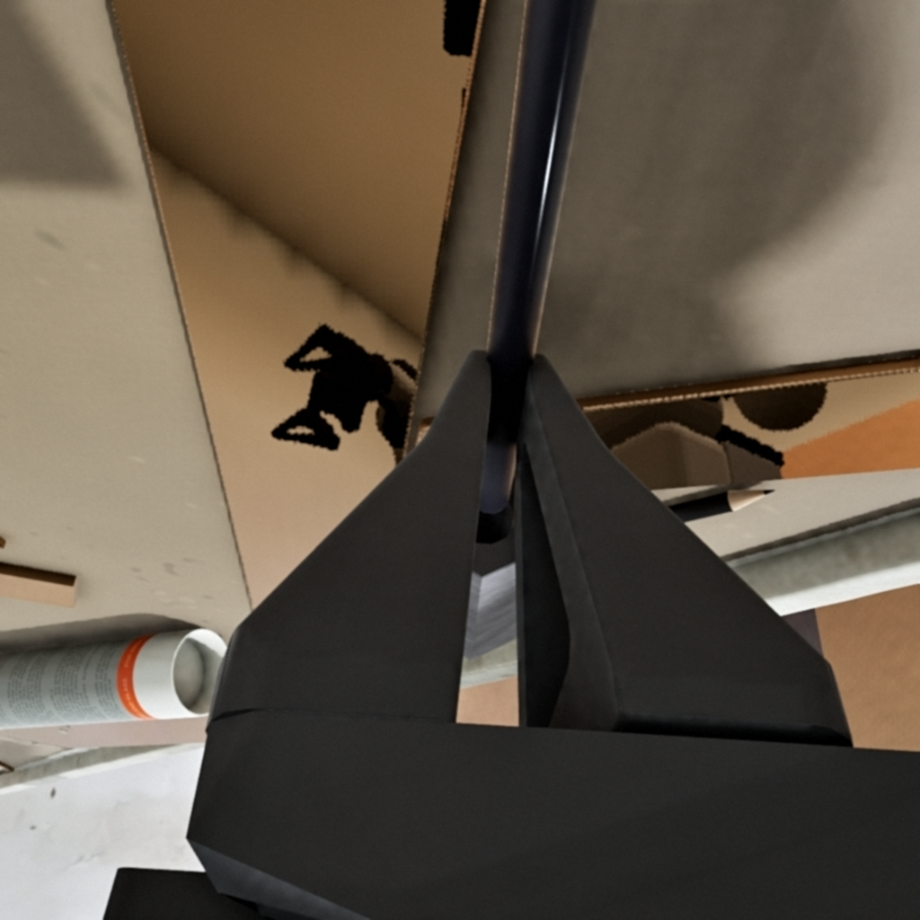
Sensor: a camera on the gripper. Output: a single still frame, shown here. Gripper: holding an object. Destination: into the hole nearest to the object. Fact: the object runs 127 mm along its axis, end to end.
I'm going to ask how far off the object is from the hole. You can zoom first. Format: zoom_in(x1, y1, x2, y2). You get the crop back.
zoom_in(400, 430, 560, 590)
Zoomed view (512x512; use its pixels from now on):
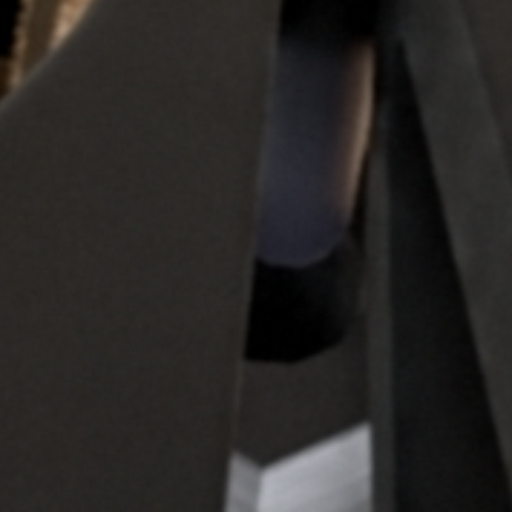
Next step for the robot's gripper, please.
Swing the object's rear end 8° nearer to the camera, pivoting on its leading end. Move the object 2 mm nearer to the camera. Then push it straight in.
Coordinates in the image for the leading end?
(286, 226)
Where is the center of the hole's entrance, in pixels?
(275, 278)
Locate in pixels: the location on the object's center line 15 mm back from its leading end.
(307, 76)
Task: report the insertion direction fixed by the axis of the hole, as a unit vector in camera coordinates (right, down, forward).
[-0.03, 0.49, 0.87]
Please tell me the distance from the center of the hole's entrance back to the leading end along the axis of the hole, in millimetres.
4
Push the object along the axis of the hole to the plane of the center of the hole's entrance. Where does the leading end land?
(282, 252)
